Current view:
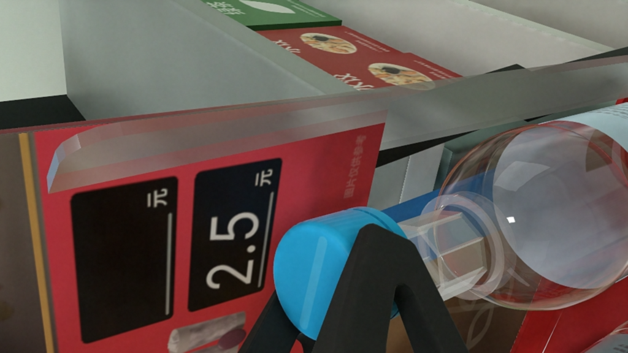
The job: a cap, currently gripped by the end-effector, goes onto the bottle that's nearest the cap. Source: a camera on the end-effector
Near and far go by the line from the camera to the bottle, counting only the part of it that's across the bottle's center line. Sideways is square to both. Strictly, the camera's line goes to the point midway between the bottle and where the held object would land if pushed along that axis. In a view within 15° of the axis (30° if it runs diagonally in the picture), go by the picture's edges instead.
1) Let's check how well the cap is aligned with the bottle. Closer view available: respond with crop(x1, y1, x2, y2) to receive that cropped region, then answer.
crop(300, 113, 540, 353)
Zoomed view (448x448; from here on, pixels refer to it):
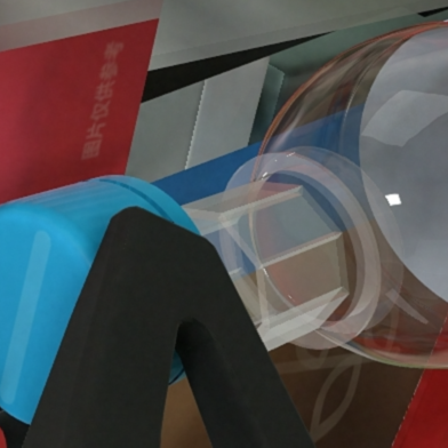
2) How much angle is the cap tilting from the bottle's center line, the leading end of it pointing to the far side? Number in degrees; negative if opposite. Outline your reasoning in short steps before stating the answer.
Leading end at (126, 281)
20 mm back along its center line: (27, 318)
If it were straight, that would be at (6, 325)
The difference has a component of 18.0 px to the near side
At about 4.02 px/mm, that's 18.0 / 4.02 = 4.5 mm
Its rear end leans asin(4.5 / 20) = 13° that way, so its leading end points to the far side
Answer: 13
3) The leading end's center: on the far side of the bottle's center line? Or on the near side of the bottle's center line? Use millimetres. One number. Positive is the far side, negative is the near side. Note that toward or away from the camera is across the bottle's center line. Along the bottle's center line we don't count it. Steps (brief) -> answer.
Leading end at (126, 281), bottle at (208, 284)
Gap along the axis ≈ 16.4 mm
Pushed straight on, it lands at (212, 250)
Its miss has a component of 15.8 px to the near side
Scale that way ≈ 4.47 px/mm
Offset = 15.8 / 4.47 = 3.5 mm
Answer: -3.5
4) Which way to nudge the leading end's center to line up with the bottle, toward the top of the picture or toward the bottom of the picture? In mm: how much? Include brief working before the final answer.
Leading end at (126, 281), bottle at (208, 284)
Gap along the axis ≈ 16.4 mm
Pushed straight on, it lands at (212, 250)
Its miss has a component of 30.3 px toward the top of the picture
Scale that way ≈ 6.96 px/mm
Offset = 30.3 / 6.96 = 4.4 mm
Answer: Down, 4.4 mm
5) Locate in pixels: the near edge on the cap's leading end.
(207, 249)
